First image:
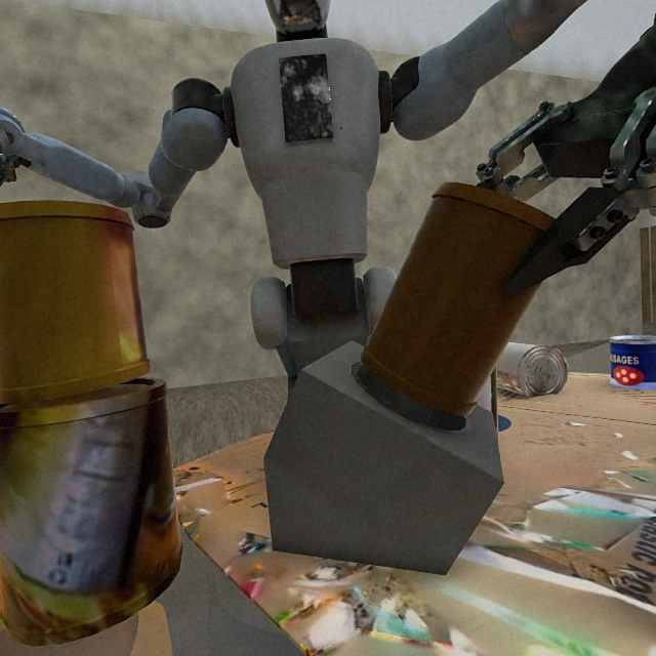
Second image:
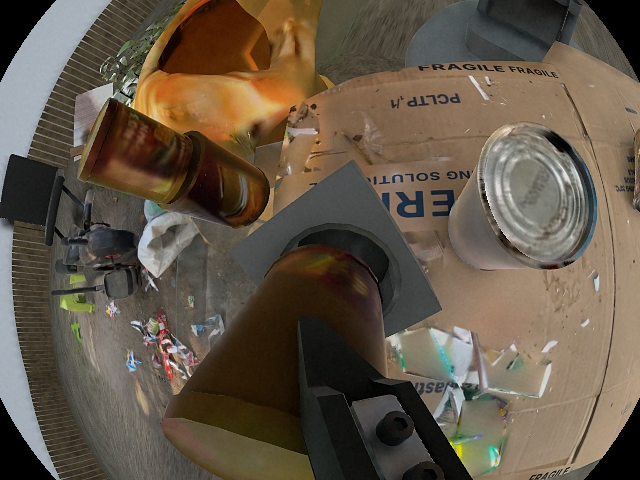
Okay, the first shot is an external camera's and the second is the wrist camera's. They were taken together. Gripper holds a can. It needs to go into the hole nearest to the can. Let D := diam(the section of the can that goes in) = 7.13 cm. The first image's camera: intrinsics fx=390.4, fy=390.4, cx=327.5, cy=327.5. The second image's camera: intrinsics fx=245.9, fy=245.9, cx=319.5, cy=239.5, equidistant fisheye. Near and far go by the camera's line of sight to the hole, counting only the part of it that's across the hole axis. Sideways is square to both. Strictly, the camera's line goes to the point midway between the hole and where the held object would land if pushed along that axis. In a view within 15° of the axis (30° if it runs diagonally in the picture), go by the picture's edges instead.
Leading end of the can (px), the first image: (414, 382)
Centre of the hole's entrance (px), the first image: (410, 393)
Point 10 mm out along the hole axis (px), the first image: (417, 380)
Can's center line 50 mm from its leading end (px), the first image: (452, 305)
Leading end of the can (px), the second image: (322, 298)
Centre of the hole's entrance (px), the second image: (337, 284)
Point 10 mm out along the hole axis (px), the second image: (336, 292)
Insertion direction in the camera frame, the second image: [0.16, -0.33, 0.93]
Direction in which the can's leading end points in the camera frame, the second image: [0.15, -0.32, 0.94]
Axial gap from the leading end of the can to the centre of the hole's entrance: 10.6 mm
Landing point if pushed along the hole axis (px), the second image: (324, 289)
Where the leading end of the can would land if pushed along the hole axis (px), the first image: (406, 397)

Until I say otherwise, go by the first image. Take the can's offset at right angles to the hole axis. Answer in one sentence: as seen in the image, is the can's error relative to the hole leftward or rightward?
Its error is leftward.

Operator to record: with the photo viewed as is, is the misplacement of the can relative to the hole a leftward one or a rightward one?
Leftward

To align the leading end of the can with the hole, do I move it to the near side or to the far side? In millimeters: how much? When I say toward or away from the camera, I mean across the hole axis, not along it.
Far side, 9.1 mm

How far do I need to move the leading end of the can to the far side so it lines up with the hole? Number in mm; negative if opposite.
9.1

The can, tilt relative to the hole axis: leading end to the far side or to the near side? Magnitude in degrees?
Near side, 1 deg

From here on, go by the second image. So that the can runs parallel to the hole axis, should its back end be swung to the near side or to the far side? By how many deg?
Far side, 1 deg
